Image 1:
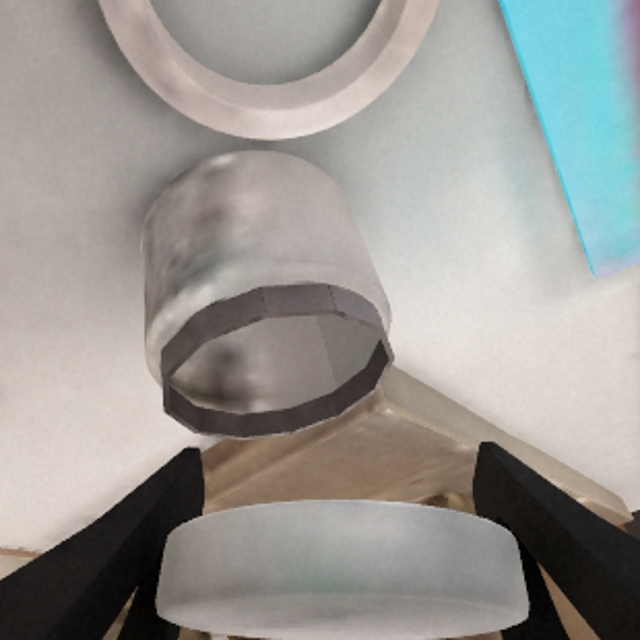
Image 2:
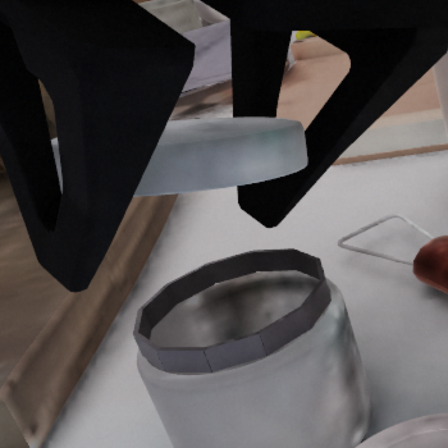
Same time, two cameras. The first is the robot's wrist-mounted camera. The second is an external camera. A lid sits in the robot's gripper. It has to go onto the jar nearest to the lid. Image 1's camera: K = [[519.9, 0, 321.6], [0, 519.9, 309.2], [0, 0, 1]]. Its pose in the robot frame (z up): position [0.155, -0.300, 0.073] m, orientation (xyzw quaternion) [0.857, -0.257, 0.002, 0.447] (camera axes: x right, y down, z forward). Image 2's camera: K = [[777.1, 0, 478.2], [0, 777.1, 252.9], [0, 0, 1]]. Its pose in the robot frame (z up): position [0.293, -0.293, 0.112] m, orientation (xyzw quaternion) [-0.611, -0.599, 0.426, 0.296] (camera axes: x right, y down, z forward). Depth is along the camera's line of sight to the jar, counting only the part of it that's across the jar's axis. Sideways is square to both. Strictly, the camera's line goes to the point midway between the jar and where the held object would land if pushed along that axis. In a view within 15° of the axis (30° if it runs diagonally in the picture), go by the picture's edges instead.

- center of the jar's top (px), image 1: [282, 384]
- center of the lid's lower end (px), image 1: [340, 553]
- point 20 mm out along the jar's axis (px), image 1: [300, 466]
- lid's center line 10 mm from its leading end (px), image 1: [340, 618]
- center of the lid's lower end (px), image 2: [185, 172]
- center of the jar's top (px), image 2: [231, 294]
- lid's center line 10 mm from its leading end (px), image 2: [179, 133]
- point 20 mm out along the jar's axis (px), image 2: [207, 232]
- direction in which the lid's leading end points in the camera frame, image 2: [0.05, 0.96, 0.27]
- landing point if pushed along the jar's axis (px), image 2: [234, 303]
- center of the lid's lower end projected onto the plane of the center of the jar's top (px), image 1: [295, 370]

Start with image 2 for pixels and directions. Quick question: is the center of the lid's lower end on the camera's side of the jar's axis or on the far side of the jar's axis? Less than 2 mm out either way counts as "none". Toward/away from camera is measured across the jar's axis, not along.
camera's side

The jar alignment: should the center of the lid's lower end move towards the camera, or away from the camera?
away

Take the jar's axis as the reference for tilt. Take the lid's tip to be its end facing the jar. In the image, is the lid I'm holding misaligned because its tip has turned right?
No

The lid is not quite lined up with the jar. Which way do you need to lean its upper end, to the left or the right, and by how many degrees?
To the left, 11°

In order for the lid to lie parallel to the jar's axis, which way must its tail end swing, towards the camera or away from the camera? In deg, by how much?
towards, 8°

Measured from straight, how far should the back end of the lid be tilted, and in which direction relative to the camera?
8°, toward the camera
